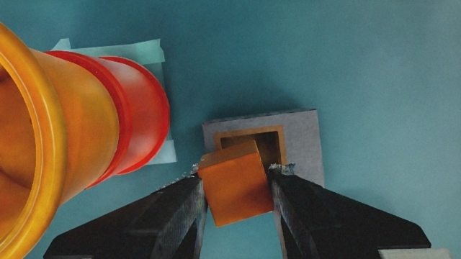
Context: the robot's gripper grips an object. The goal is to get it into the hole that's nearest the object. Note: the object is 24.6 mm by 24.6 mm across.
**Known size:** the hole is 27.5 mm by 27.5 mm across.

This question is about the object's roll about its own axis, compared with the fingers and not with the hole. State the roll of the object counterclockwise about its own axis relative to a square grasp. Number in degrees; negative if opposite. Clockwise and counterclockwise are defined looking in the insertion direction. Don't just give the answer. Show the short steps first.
Across its leading end, its midline runs from [210, 180] to [262, 164]
Square in the fingers, that would run from [208, 174] to [263, 171]
So it's rolled about 15° counterclockwise
=> 15
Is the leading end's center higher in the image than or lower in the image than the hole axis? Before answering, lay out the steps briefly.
Leading end at [236, 172], hole at [252, 163]
Gap along the axis ≈ 7.9 mm
Pushed straight in, it lands at [235, 169]
Its miss has a component of 6.2 px down in the image
Scale that way ≈ 2.11 px/mm
Offset = 6.2 / 2.11 = 2.9 mm
=> lower
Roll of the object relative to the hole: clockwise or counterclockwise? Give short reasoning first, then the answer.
Across its leading end, its midline runs from [210, 180] to [262, 164]
Matched to the hole, that would run from [209, 176] to [263, 169]
So it's rolled about 10° counterclockwise
=> counterclockwise
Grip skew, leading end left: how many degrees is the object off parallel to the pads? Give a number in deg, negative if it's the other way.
1
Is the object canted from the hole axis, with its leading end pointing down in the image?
no
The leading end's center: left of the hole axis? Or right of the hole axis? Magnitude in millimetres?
7.6 mm left
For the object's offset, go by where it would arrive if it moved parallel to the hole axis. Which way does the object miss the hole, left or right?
left
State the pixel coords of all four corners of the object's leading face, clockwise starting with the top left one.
[201, 155], [254, 139], [270, 190], [218, 205]
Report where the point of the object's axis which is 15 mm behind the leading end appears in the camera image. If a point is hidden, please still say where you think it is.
[236, 182]
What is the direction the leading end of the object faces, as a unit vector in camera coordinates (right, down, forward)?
[0.01, -0.16, 0.99]
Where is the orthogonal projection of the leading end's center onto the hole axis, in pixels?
[253, 166]
